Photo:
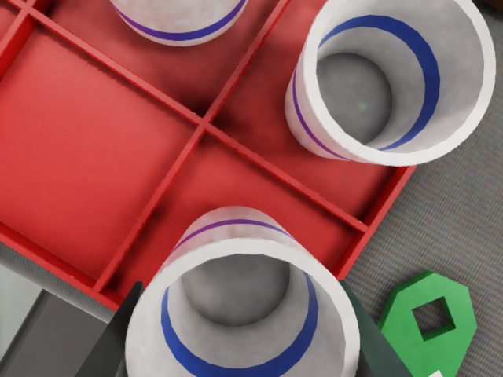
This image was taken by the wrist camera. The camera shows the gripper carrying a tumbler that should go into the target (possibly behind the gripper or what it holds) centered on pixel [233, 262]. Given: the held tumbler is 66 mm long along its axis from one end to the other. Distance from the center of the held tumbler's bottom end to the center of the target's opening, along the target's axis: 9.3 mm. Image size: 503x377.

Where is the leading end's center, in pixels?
[235, 264]
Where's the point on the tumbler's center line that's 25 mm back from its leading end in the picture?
[237, 288]
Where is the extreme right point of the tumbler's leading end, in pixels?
[294, 263]
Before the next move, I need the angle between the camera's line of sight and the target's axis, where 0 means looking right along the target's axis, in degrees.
12
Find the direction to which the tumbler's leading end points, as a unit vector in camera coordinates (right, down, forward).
[-0.07, -0.12, 0.99]
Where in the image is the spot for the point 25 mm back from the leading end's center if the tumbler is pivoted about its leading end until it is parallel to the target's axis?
[236, 281]
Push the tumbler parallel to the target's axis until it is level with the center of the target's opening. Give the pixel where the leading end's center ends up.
[234, 259]
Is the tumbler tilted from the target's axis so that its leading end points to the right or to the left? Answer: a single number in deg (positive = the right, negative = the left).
-1
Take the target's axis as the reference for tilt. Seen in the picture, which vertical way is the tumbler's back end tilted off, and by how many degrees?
Down, 5°
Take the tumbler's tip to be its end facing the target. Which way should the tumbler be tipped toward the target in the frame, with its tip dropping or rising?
dropping
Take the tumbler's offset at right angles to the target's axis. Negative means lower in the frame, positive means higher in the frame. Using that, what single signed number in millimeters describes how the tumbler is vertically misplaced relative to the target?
+1.1 mm
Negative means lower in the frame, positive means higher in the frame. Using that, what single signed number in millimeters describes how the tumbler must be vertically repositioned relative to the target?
-1.1 mm
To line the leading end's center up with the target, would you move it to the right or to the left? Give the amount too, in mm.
0.3 mm left
